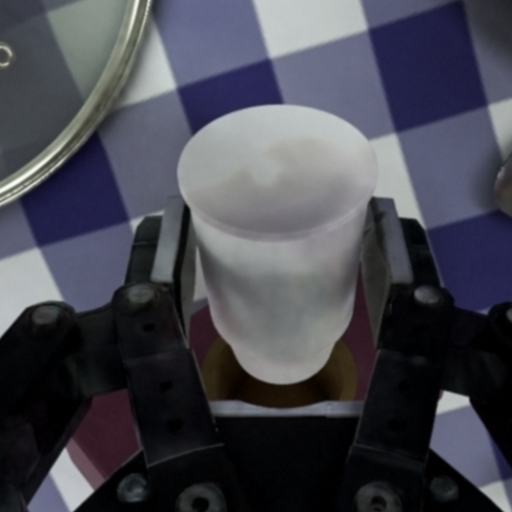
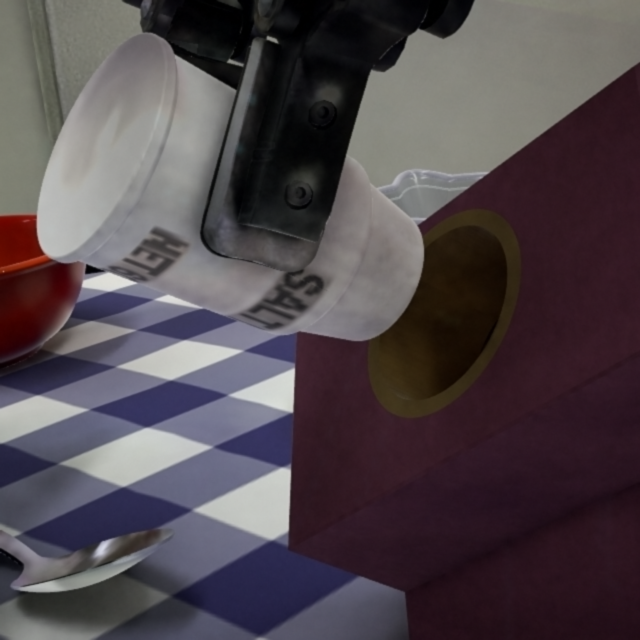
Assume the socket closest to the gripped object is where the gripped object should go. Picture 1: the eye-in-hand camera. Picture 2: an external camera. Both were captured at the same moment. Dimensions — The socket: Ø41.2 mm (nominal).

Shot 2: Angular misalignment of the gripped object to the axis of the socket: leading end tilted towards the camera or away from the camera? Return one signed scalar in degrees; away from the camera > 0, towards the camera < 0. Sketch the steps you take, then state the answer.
Leading end at (384, 280)
50 mm back along its center line: (189, 187)
If it were straight, that would be at (188, 180)
The difference has a component of 3.4 px towards the camera
At about 1.95 px/mm, that's 3.4 / 1.95 = 1.7 mm
Its rear end leans asin(1.7 / 50) = 2° that way, so its leading end points away from the camera
Final answer: 2
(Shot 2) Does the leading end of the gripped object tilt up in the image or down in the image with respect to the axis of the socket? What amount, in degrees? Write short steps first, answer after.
Leading end at (384, 280)
50 mm back along its center line: (189, 187)
If it were straight, that would be at (188, 180)
The difference has a component of 6.0 px down in the image
At about 5.16 px/mm, that's 6.0 / 5.16 = 1.2 mm
Its rear end leans asin(1.2 / 50) = 1° that way, so its leading end points up in the image
Final answer: 1° up
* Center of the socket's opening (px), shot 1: (279, 374)
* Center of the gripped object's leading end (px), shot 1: (283, 347)
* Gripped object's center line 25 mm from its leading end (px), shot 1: (281, 292)
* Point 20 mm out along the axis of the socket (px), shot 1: (279, 337)
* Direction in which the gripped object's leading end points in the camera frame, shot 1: [0.01, 0.66, 0.75]
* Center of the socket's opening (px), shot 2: (440, 311)
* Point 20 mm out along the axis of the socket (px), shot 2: (369, 275)
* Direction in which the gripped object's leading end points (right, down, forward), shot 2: [0.78, 0.34, 0.52]
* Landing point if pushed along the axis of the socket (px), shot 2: (438, 308)
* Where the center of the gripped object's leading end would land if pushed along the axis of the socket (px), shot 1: (282, 376)
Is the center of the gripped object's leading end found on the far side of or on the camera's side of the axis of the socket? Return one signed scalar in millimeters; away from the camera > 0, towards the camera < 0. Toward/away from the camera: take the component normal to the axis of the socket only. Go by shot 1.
-0.5
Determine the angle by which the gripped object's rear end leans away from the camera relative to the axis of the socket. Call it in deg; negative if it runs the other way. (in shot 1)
1
